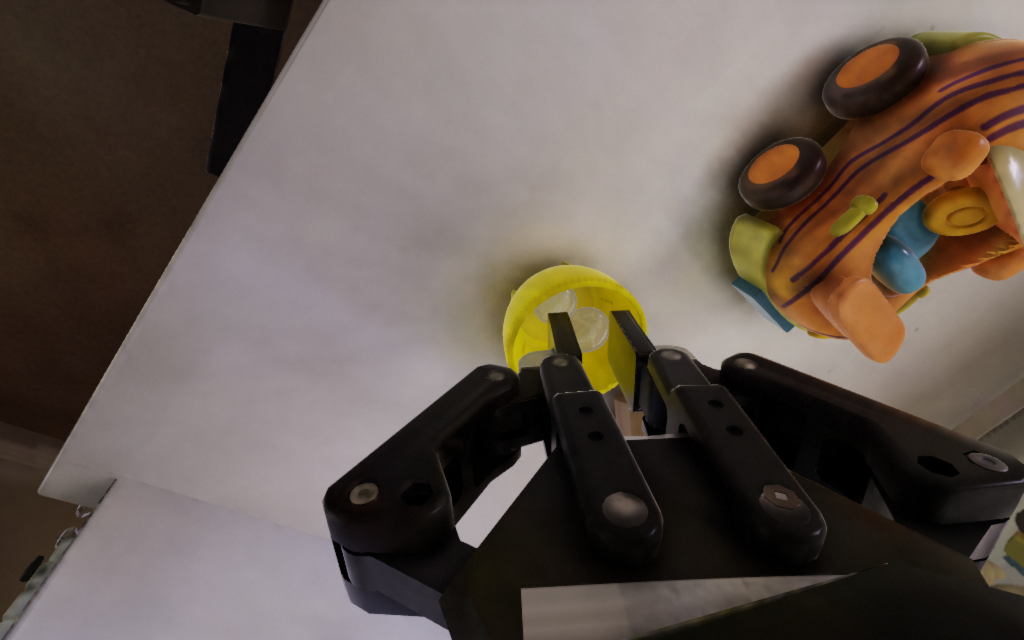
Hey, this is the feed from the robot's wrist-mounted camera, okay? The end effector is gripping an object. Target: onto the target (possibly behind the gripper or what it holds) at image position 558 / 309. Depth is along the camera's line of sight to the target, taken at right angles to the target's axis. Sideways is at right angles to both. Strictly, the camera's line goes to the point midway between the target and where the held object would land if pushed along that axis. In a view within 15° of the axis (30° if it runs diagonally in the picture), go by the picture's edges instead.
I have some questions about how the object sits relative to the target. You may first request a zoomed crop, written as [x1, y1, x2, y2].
[500, 240, 630, 370]
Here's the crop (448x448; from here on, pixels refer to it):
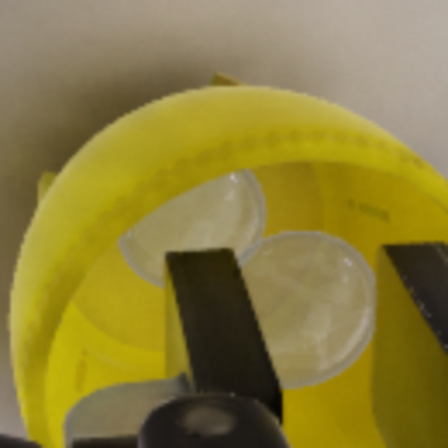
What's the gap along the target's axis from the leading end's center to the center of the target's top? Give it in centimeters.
2.4 cm
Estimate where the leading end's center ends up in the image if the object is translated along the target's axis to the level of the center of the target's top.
[228, 203]
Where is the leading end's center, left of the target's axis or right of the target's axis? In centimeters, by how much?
0.5 cm right
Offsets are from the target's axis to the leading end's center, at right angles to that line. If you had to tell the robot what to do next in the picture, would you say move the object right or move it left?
I'd say move it left.
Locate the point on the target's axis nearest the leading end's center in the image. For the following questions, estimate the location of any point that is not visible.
[261, 336]
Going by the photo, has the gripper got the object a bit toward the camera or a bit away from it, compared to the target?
A bit toward the camera, 2 mm.
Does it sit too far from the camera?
No.
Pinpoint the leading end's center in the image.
[290, 297]
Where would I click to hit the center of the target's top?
[202, 239]
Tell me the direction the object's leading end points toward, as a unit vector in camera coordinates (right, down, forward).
[-0.04, -0.56, 0.83]
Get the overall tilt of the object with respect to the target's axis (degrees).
9.7
